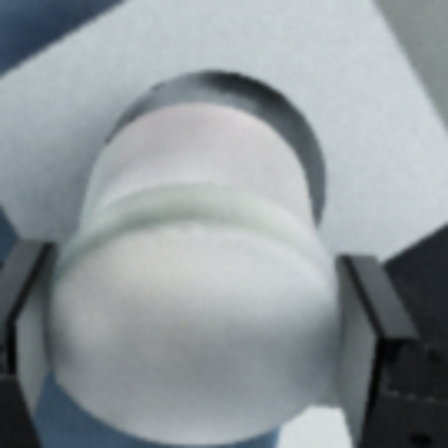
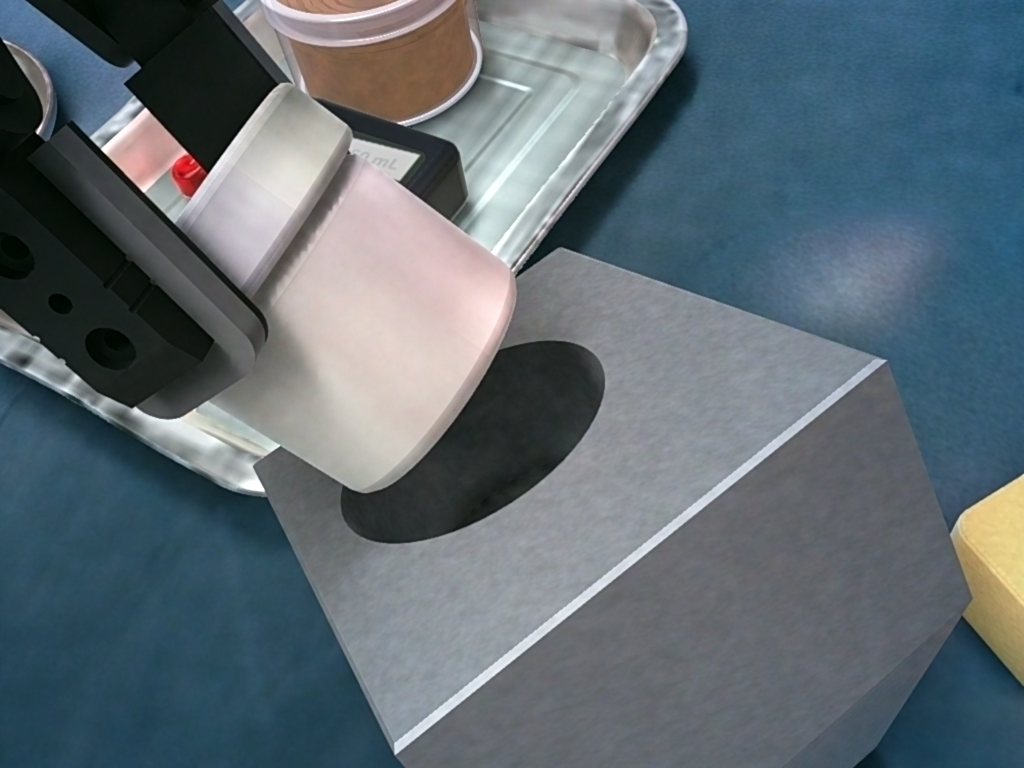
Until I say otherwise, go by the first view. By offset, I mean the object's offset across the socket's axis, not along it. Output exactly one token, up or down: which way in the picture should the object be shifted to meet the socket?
up

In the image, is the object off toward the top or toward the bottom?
Bottom

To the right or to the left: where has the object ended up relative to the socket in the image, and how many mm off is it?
To the left, 2.9 mm

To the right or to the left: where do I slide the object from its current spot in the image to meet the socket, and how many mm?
To the right, 2.9 mm

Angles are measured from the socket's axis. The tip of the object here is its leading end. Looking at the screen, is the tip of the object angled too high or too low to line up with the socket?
Too high
